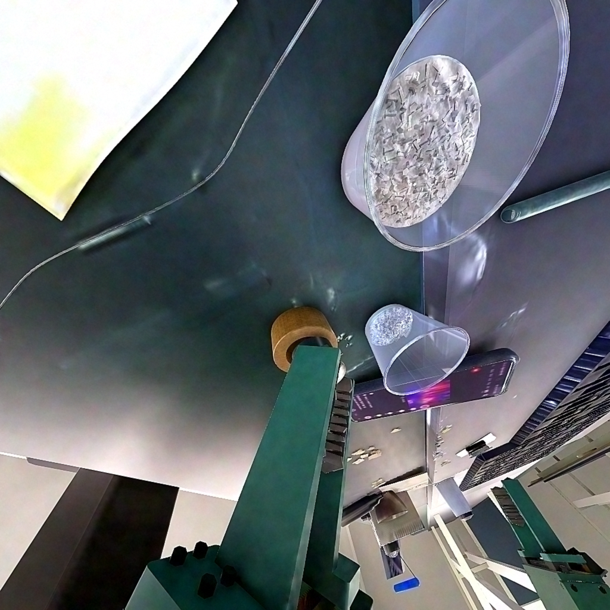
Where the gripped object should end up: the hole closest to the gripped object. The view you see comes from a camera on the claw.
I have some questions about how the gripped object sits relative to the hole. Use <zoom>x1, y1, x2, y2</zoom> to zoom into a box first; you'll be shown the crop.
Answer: <zoom>250, 290, 350, 390</zoom>
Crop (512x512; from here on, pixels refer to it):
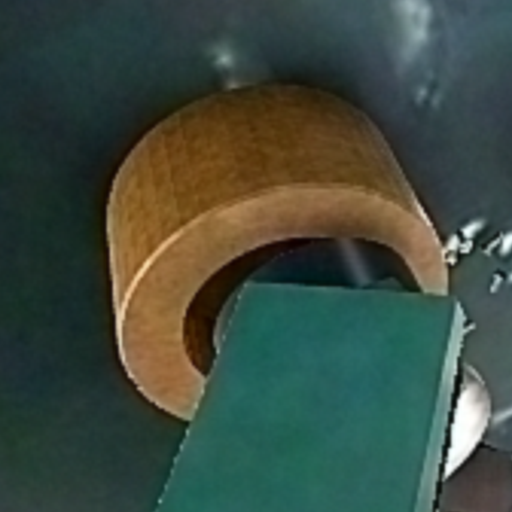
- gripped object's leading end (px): [314, 309]
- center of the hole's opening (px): [289, 319]
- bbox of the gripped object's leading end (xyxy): [212, 233, 410, 378]
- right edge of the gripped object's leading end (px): [410, 271]
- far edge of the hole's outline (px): [311, 385]
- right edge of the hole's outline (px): [391, 285]
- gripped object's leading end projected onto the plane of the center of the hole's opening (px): [310, 297]
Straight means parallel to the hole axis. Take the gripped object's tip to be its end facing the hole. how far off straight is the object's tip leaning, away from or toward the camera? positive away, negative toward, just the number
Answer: -5°
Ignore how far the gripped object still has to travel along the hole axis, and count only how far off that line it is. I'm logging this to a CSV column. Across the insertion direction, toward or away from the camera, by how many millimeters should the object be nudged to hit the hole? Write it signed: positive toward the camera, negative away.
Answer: -2.8
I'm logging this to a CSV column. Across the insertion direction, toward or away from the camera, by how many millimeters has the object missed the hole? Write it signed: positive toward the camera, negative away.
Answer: 2.8
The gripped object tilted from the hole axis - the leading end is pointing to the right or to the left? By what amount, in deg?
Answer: 3 deg left
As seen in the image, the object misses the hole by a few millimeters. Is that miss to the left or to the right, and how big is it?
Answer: To the right, 3.6 mm
